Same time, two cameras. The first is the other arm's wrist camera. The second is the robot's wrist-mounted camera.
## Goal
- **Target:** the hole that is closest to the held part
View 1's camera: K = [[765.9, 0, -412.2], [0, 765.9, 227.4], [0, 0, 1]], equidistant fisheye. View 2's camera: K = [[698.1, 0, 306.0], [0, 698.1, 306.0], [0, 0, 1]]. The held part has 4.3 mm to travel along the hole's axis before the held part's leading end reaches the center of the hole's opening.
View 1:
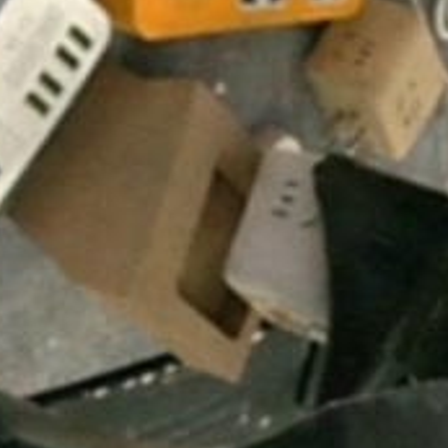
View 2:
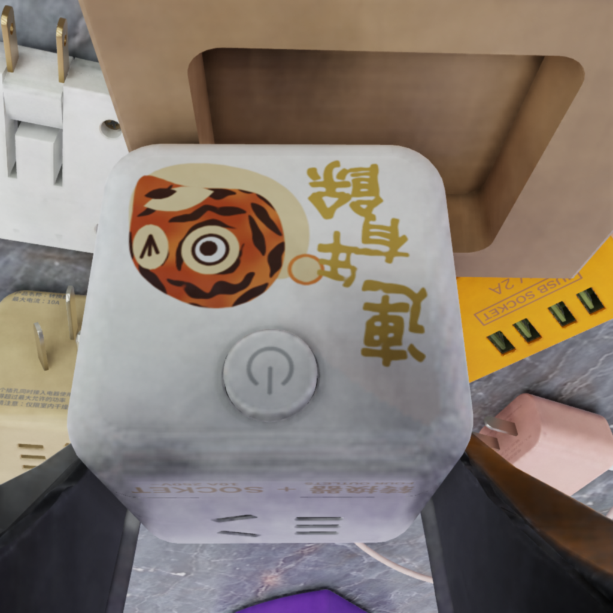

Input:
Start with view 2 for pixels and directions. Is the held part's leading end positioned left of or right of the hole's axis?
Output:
left

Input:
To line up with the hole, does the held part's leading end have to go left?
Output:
no

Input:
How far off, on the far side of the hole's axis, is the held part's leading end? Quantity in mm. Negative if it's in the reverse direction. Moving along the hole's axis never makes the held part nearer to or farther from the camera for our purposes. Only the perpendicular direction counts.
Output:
13.2

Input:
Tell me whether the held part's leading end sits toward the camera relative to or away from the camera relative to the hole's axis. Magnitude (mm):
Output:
13.2 mm away

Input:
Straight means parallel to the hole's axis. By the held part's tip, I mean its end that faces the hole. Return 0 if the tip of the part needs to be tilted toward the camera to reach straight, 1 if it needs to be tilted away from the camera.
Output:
0

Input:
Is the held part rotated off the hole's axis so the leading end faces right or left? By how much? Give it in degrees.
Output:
1 degree left

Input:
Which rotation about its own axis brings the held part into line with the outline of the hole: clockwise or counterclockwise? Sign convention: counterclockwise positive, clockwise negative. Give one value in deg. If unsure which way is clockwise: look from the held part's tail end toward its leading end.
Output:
-1
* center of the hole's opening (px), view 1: (232, 248)
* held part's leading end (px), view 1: (266, 235)
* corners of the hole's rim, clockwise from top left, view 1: (221, 142), (281, 211), (236, 345), (172, 291)
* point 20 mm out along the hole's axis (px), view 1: (270, 256)
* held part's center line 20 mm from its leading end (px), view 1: (302, 245)
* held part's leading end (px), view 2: (278, 228)
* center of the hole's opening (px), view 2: (368, 172)
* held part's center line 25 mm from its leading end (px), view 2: (277, 339)
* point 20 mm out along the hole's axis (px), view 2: (372, 267)
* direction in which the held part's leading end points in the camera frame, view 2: [-0.01, -0.88, 0.47]
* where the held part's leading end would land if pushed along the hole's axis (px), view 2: (279, 210)
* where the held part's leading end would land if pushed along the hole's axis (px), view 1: (258, 234)
